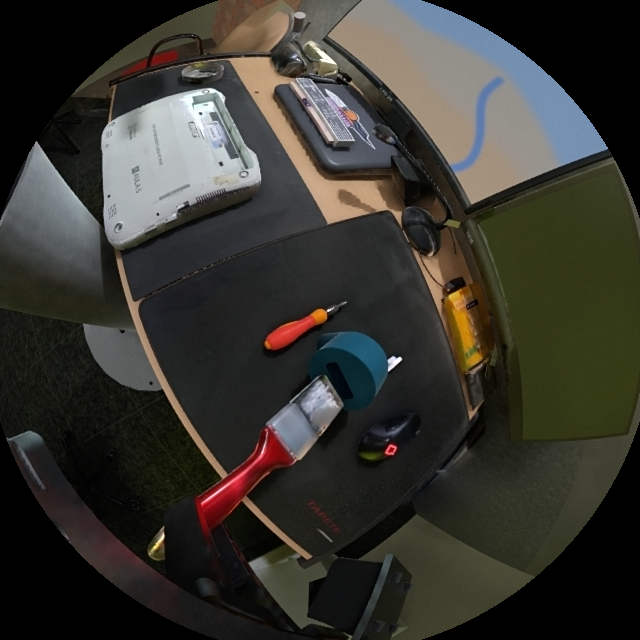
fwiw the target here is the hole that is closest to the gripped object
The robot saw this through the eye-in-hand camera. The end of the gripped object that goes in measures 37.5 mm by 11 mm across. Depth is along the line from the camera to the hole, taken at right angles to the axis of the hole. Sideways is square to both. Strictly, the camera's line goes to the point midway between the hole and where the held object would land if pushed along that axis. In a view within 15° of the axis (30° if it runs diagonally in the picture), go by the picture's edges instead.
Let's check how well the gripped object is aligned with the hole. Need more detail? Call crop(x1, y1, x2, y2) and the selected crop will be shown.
crop(210, 340, 400, 530)
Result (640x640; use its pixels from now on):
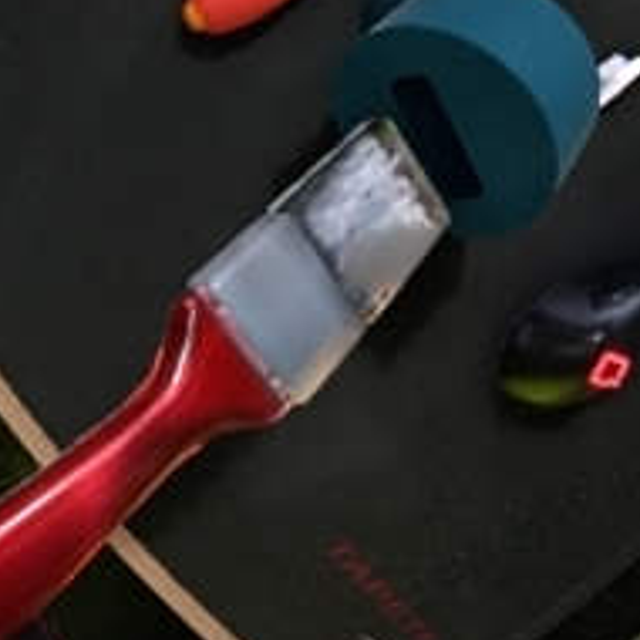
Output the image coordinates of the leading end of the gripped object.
[411, 169]
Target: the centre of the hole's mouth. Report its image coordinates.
[437, 140]
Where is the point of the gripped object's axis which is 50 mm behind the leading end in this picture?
[307, 282]
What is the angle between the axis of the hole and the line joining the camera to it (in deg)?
46°
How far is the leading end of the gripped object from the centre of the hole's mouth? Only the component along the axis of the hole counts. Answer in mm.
5.9 mm
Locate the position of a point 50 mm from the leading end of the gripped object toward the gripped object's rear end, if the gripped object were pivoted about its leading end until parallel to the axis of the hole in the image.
[305, 284]
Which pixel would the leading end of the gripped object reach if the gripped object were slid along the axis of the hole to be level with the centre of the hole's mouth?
[421, 158]
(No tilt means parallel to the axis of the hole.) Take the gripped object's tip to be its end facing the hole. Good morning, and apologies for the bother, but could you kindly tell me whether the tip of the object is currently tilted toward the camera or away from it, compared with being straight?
Away
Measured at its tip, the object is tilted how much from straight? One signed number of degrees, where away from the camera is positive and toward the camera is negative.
+2°
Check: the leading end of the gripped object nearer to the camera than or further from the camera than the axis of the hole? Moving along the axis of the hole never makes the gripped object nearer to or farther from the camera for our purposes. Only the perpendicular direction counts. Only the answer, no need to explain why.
further
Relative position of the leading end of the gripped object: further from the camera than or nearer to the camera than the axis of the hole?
further
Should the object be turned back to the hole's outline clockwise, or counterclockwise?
clockwise
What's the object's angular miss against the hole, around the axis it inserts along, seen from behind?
6 degrees counterclockwise
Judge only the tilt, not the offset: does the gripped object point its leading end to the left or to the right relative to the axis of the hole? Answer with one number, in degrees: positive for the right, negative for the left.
0
